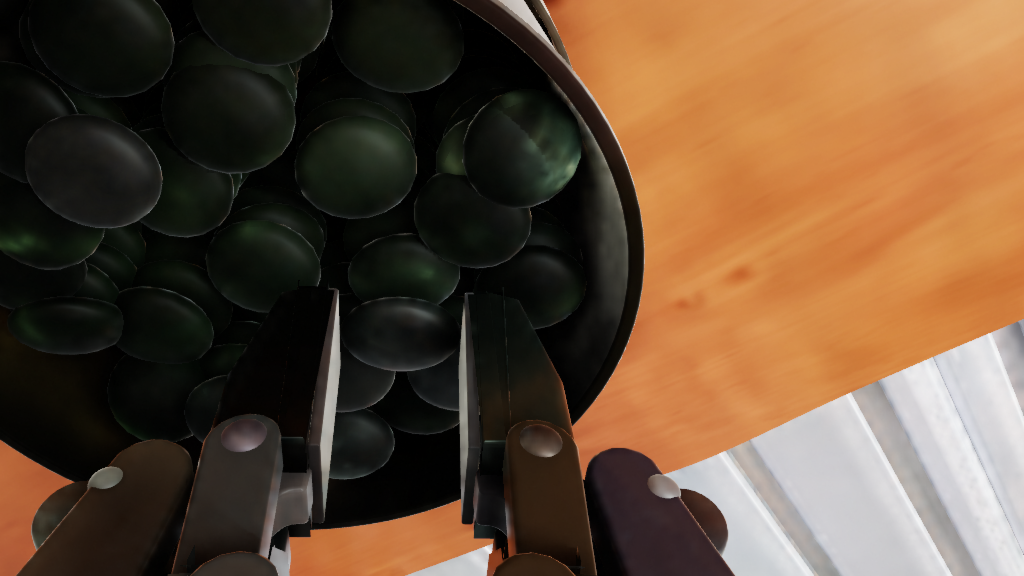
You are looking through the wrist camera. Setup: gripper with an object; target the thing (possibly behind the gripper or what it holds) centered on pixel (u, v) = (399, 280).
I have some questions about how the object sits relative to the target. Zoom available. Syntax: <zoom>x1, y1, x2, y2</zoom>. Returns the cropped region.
<zoom>310, 210, 520, 420</zoom>
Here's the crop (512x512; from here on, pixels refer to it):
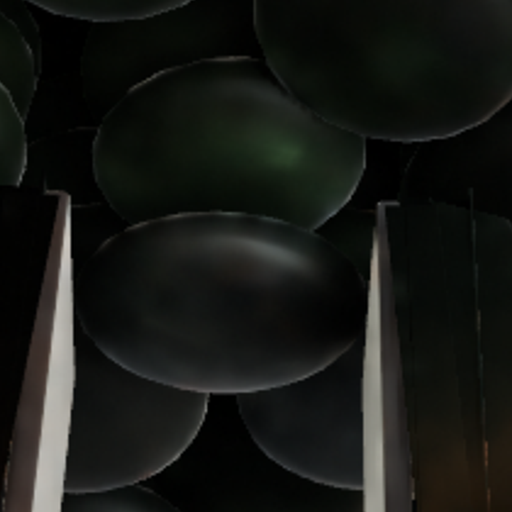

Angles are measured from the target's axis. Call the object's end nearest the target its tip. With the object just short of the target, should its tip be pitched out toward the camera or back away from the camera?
Back away from the camera

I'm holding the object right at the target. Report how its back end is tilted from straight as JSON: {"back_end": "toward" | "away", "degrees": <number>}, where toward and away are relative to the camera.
{"back_end": "away", "degrees": 17}

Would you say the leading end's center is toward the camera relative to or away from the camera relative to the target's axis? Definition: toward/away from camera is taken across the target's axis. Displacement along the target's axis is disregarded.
away

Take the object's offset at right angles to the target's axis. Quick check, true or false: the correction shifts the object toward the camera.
True
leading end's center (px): (222, 280)
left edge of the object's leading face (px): (76, 275)
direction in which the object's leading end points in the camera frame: [-0.02, -0.84, 0.54]
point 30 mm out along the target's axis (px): (208, 463)
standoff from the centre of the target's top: 10 mm
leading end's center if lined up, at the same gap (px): (215, 259)
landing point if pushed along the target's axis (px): (225, 193)
